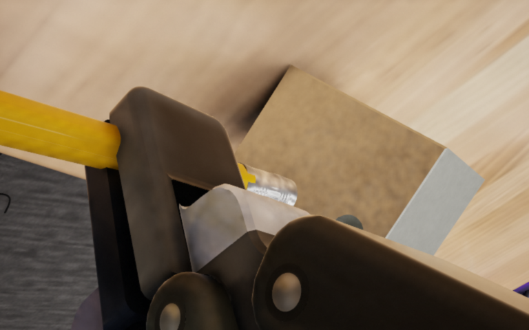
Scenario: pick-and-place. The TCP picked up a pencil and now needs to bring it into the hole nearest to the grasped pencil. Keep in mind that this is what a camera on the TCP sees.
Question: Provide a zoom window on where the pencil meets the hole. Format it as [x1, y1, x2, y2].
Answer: [240, 120, 420, 300]
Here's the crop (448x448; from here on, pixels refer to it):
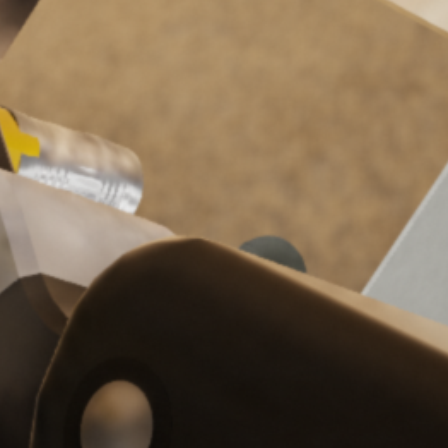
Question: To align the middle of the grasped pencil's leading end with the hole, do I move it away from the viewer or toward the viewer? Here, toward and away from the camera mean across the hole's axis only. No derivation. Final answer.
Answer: away
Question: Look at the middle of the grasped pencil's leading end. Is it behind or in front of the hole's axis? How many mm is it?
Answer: 1.8 mm in front
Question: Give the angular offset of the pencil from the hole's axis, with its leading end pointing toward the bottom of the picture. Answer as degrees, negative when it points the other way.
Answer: -7.1
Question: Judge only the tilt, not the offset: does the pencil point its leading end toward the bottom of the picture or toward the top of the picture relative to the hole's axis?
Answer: up
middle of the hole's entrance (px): [261, 284]
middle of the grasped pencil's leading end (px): [111, 188]
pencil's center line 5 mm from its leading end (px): [74, 177]
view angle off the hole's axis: 34.8°
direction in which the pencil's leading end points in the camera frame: [0.66, 0.21, 0.73]
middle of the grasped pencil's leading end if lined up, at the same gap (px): [87, 203]
